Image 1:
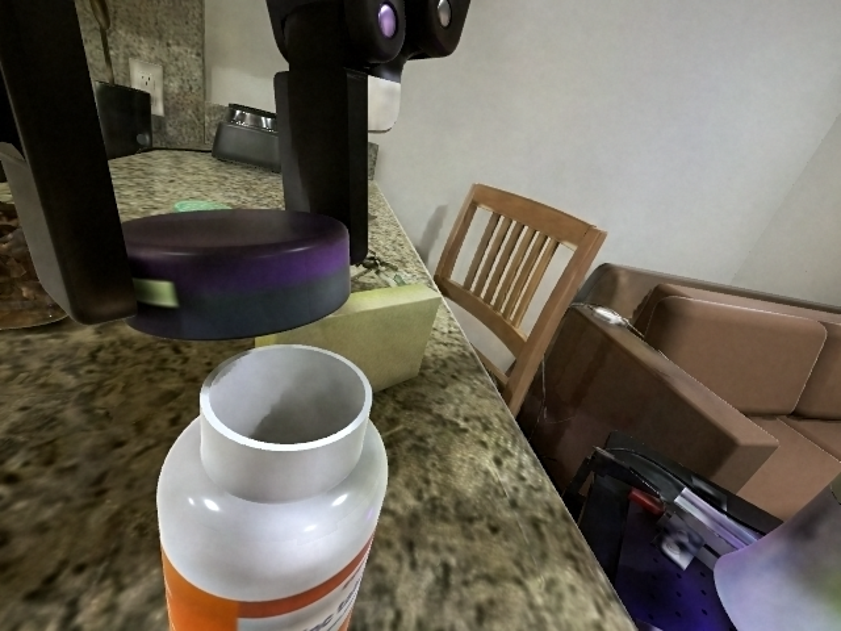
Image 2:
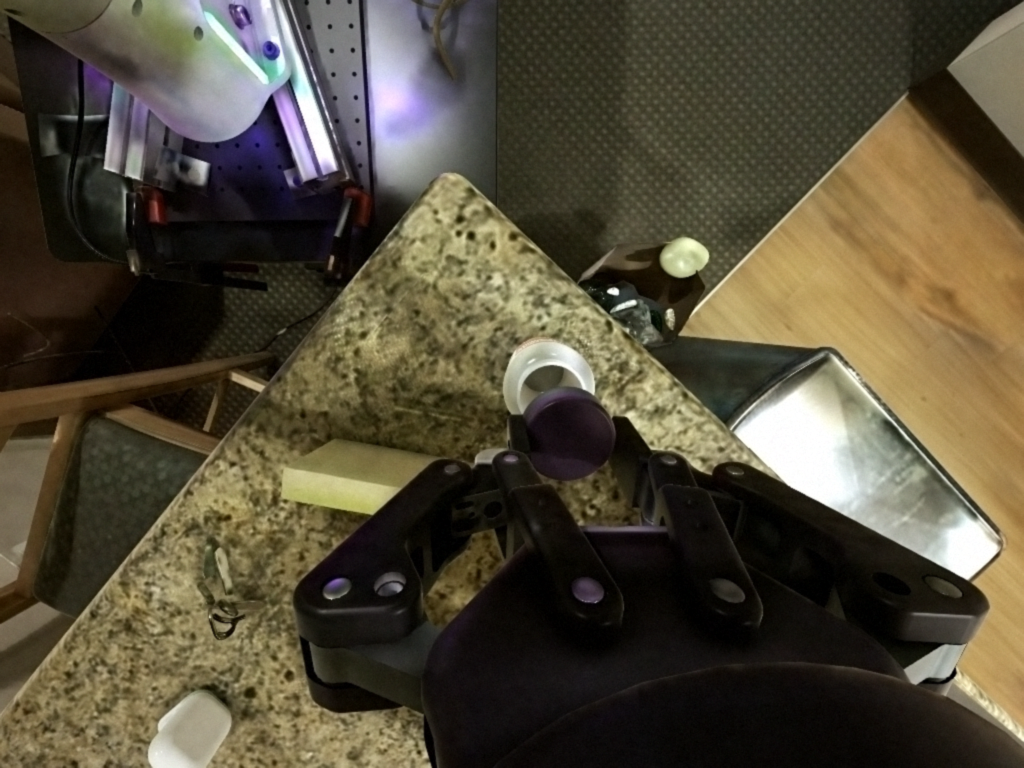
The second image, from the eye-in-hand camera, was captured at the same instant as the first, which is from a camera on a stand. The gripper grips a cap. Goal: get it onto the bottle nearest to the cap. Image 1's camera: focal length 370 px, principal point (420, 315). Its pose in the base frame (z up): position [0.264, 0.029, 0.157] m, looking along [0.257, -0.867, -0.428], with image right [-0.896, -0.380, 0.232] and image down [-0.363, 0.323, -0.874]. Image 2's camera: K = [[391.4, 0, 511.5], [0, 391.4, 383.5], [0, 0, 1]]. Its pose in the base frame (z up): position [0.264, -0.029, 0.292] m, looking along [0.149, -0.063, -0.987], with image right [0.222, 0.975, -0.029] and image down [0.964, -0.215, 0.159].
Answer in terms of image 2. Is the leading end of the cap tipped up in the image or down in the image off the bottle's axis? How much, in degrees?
10.1 deg up
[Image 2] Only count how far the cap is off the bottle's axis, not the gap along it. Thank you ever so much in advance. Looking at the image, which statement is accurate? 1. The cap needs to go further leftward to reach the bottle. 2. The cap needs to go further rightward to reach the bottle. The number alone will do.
1
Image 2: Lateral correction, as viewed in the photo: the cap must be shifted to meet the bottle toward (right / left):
Left
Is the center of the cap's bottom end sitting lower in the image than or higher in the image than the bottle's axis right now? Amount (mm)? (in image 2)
10.5 mm lower
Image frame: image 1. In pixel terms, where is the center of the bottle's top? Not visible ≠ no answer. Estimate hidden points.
(293, 388)
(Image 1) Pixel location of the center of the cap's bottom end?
(248, 295)
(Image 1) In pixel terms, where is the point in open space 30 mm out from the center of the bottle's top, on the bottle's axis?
(307, 254)
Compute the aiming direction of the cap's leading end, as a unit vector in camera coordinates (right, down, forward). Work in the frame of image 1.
[-0.04, 0.91, 0.40]
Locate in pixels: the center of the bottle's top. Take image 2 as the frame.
(551, 396)
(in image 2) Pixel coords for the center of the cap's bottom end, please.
(563, 427)
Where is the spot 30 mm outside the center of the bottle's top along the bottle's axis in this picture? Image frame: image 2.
(556, 410)
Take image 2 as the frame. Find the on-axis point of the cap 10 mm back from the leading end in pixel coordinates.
(567, 437)
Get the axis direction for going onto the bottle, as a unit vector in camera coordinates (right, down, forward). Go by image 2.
[0.03, -0.16, 0.99]
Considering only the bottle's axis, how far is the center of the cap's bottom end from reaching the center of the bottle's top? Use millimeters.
18.2 mm
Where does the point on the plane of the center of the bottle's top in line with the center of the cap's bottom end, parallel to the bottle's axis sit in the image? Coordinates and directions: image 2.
(560, 417)
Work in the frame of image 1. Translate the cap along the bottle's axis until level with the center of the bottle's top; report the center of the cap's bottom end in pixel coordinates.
(245, 370)
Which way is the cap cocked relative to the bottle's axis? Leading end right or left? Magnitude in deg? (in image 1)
9.7 deg right
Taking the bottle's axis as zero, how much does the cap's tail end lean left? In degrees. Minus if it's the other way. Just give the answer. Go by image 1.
9.7
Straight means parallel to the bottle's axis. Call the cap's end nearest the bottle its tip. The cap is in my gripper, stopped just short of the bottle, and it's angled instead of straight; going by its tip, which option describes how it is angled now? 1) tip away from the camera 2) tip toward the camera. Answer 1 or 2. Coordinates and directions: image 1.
2
